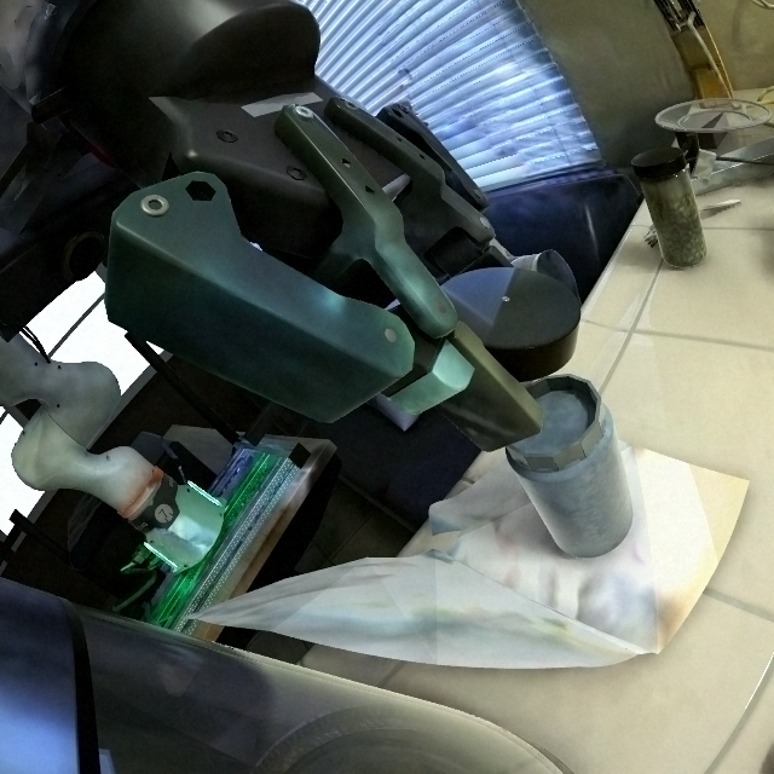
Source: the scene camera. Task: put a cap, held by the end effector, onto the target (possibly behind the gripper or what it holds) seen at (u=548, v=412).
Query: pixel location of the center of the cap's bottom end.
[504, 334]

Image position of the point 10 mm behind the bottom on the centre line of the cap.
[505, 306]

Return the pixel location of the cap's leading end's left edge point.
[433, 345]

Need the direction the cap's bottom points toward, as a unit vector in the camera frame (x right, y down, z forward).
[0.16, 0.73, 0.67]

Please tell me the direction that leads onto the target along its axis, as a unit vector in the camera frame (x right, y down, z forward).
[0.54, 0.68, 0.49]

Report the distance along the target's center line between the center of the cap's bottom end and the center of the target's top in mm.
35 mm

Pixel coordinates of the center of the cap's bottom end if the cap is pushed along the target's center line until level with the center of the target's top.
[541, 409]

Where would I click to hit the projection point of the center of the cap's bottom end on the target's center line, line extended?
[512, 335]

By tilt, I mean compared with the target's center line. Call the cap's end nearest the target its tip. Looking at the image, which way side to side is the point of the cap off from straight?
Left

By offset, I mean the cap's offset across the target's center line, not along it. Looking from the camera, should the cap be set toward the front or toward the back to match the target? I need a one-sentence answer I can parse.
It should be set toward the front.

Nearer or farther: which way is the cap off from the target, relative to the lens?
Farther

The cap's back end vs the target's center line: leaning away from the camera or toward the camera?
toward

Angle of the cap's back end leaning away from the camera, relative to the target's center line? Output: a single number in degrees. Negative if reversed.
-7
